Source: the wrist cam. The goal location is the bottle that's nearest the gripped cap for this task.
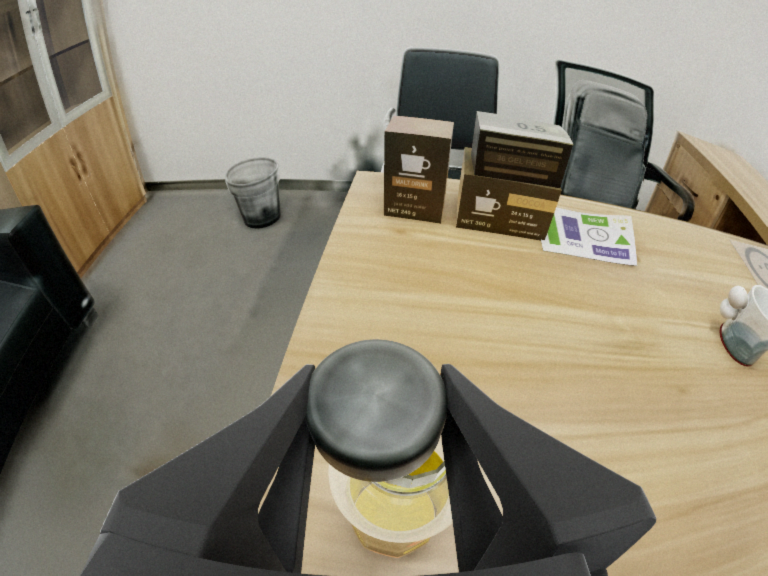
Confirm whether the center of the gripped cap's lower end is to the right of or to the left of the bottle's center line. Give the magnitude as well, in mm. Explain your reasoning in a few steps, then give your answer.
Bottom at (376, 419), bottle at (411, 432)
Gap along the axis ≈ 19.1 mm
Pushed straight on, it lands at (376, 439)
Its miss has a component of 34.0 px to the left
Scale that way ≈ 2.76 px/mm
Offset = 34.0 / 2.76 = 12.3 mm
=> 12.3 mm left

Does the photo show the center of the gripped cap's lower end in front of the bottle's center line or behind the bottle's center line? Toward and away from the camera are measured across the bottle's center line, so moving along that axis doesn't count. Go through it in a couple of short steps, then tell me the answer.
Bottom at (376, 419), bottle at (411, 432)
Gap along the axis ≈ 19.1 mm
Pushed straight on, it lands at (376, 439)
Its miss has a component of 9.6 px toward the viewer
Scale that way ≈ 2.51 px/mm
Offset = 9.6 / 2.51 = 3.8 mm
=> in front

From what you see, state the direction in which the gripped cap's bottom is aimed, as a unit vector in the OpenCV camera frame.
[0.00, 0.68, 0.73]

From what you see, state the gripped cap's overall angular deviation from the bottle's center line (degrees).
1
